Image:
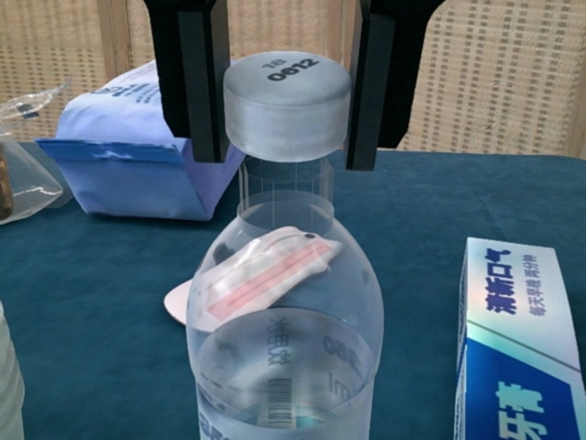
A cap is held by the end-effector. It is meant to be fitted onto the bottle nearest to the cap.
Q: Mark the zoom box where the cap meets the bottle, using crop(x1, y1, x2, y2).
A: crop(230, 30, 410, 210)
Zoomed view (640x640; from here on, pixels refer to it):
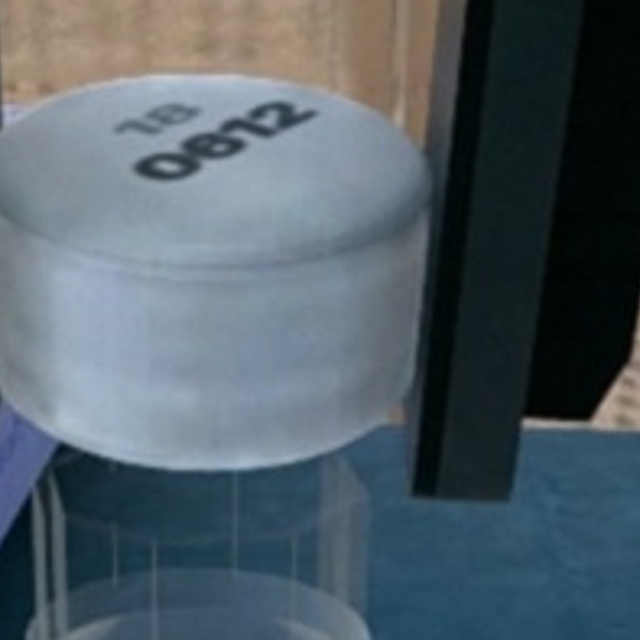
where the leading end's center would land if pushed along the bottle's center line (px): [201, 480]
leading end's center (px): [202, 366]
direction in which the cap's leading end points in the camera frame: [-0.03, 0.79, 0.61]
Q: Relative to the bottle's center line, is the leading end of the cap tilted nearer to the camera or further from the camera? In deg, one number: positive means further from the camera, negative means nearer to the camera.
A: 11
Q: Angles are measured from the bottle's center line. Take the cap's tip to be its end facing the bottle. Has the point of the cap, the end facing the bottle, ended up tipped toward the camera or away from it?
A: Away from it
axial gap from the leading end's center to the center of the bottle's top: 8.6 mm
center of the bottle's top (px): [197, 482]
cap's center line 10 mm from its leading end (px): [205, 235]
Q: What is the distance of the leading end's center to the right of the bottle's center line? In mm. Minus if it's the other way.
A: 0.3
